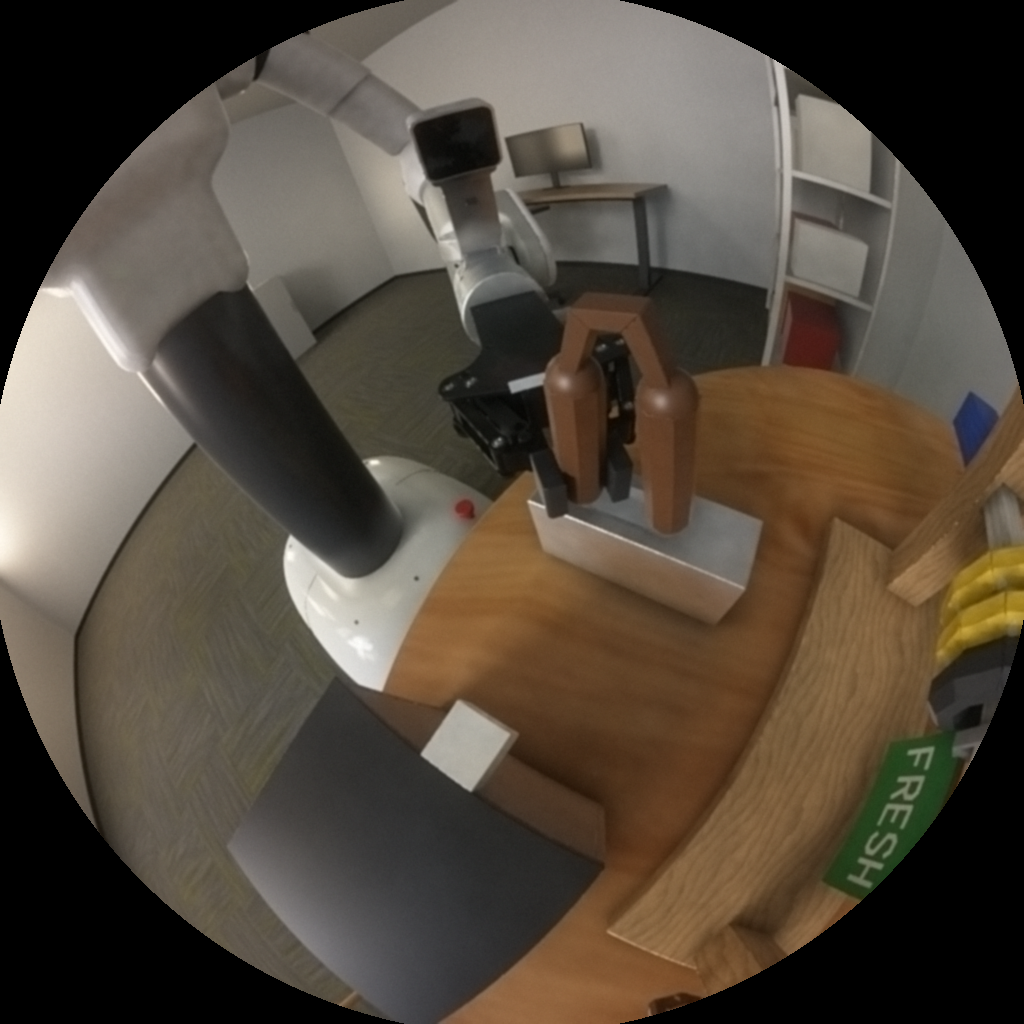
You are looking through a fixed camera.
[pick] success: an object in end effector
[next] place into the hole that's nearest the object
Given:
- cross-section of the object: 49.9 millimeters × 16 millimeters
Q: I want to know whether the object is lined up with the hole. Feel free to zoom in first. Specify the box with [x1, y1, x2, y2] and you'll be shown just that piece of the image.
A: [430, 200, 830, 600]
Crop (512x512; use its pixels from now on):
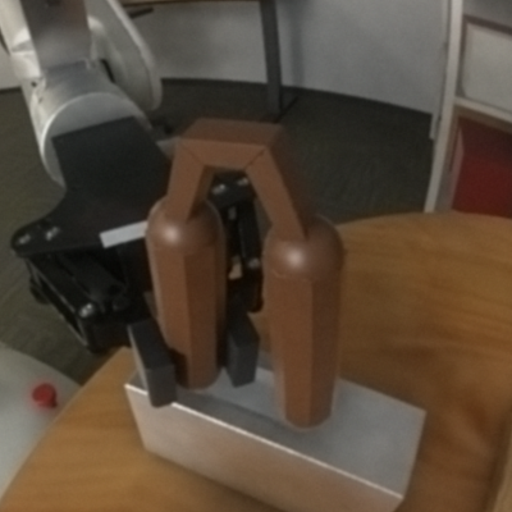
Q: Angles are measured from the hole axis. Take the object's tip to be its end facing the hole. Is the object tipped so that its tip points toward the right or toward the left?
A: Its tip points toward the right.
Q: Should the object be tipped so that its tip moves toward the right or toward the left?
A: Its tip should move toward the left.
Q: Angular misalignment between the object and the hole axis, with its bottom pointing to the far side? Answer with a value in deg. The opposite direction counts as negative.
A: 1.3
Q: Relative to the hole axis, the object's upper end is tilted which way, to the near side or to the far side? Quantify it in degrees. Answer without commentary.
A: near side, 1.3 deg
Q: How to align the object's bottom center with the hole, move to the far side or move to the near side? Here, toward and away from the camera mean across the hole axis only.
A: far side
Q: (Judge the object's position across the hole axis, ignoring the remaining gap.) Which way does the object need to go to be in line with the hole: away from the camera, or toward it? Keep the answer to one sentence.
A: It needs to go away from the camera.
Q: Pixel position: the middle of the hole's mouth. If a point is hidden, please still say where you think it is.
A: (249, 387)
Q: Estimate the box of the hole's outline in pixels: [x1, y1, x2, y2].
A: [175, 349, 326, 431]
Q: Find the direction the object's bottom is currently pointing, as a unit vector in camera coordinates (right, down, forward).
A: [0.26, 0.55, 0.79]
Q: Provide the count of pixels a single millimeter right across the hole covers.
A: 3.1
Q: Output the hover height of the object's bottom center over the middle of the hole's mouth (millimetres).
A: 6.8 mm
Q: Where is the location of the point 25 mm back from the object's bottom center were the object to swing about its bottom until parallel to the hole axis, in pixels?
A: (251, 340)
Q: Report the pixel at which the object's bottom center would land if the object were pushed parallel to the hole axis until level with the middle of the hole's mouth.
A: (248, 409)
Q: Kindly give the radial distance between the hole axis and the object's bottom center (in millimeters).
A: 8.4 mm
